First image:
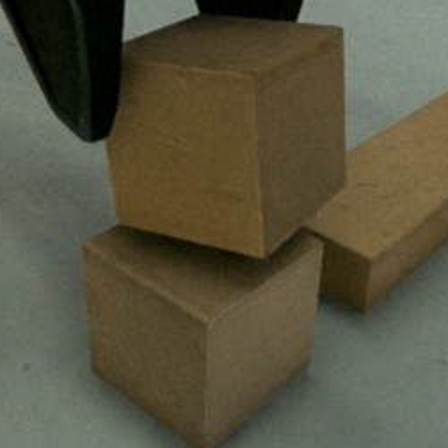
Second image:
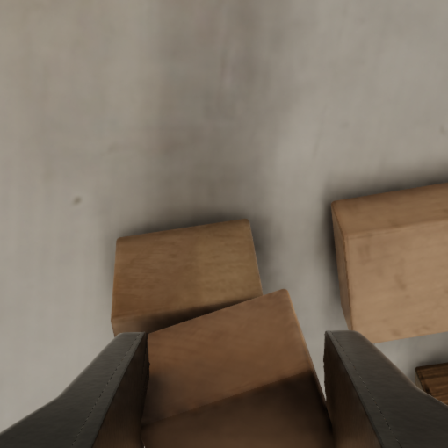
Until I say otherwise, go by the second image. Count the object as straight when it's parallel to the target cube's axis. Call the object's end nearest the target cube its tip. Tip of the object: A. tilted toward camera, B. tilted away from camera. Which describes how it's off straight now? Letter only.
B
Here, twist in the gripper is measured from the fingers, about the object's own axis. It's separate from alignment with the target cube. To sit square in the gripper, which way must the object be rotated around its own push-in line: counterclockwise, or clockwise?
It must be rotated clockwise, by 17 degrees.
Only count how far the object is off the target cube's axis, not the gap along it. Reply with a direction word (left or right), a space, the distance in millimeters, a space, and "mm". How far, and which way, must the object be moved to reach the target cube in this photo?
left 7.5 mm
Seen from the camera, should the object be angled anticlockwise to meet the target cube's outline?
No
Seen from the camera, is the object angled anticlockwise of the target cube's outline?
Yes
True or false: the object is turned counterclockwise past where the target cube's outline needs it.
True
